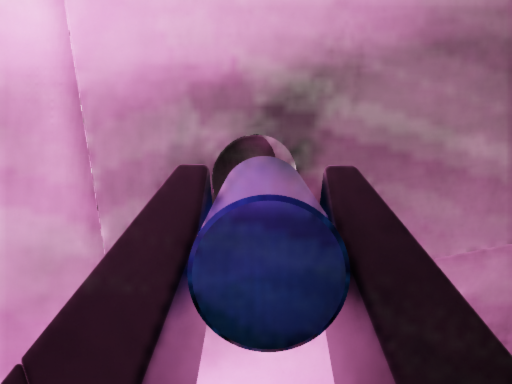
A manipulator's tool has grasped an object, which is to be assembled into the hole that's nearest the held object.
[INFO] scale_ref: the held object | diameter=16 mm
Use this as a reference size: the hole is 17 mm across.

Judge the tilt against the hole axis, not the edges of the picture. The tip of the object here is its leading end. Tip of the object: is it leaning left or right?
Right.

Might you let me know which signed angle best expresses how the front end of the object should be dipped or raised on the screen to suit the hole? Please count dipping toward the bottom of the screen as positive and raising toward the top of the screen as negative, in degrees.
-4°

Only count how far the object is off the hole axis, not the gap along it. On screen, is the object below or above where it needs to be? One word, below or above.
below
